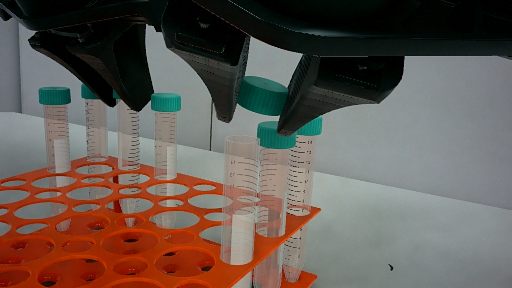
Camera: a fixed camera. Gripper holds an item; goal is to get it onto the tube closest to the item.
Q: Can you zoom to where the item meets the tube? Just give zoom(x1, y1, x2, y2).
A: zoom(200, 60, 330, 190)
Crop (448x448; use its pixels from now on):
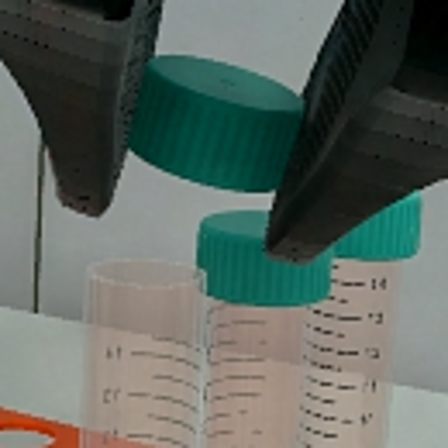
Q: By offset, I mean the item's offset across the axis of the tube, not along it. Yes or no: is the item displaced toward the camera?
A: Yes
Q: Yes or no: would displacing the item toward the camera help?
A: No
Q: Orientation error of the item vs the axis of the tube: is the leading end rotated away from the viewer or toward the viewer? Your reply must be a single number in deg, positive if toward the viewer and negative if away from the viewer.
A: -7
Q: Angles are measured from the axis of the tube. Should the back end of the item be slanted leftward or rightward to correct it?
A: It should be slanted leftward.
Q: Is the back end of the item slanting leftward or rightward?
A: It slants rightward.
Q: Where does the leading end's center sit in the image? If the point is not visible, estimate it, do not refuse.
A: [205, 160]
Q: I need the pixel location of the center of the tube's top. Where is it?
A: [146, 271]
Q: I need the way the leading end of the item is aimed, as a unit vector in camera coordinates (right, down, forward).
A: [-0.26, 0.90, 0.36]
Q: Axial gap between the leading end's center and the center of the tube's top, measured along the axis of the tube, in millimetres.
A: 18 mm
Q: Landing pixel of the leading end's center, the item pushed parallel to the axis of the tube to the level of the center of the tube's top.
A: [198, 296]
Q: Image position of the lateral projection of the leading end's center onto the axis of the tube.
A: [151, 142]
